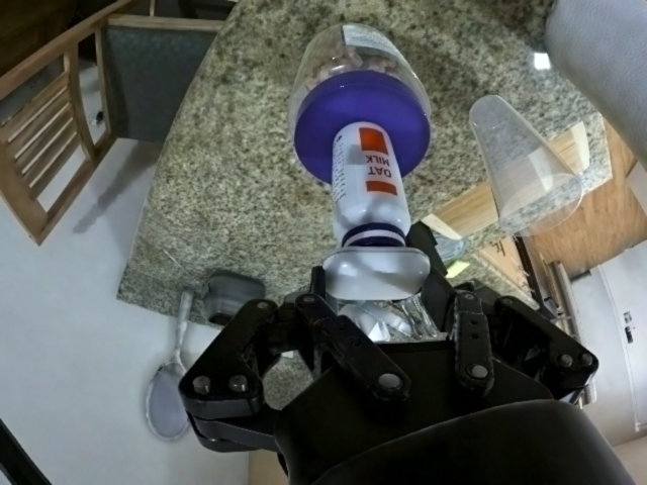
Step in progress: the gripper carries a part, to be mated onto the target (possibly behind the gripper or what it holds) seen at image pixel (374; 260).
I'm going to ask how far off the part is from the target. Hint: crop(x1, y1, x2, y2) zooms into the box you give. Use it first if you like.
crop(330, 170, 470, 310)
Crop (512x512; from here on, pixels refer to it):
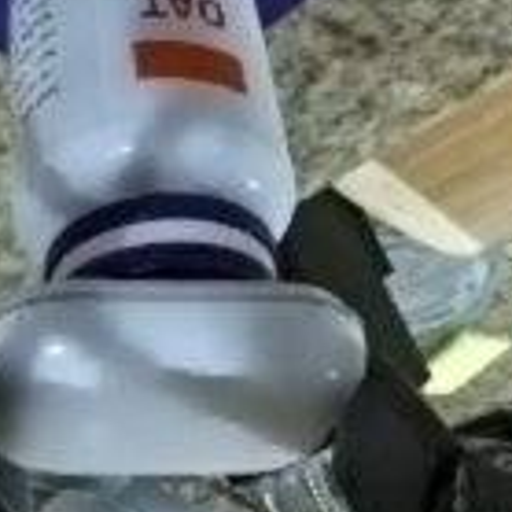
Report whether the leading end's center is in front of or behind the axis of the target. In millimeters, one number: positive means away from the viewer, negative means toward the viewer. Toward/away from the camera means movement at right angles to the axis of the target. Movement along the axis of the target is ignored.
-2
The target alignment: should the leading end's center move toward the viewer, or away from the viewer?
Away
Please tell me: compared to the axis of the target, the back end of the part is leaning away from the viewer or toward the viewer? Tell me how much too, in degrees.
Toward, 0.7 degrees
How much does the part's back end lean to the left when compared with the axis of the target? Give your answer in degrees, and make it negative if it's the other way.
1.0
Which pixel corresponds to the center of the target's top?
(165, 332)
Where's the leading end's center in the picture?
(162, 332)
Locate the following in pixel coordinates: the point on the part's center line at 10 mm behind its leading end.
(166, 388)
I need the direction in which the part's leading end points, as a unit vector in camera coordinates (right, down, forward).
[0.02, -0.83, 0.55]
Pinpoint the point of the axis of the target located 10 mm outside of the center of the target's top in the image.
(170, 387)
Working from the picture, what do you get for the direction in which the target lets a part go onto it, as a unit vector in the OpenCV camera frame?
[0.00, -0.84, 0.54]
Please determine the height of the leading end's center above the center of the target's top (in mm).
1 mm
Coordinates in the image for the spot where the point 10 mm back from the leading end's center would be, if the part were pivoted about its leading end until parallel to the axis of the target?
(167, 388)
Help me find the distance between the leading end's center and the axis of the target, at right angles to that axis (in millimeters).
2 mm
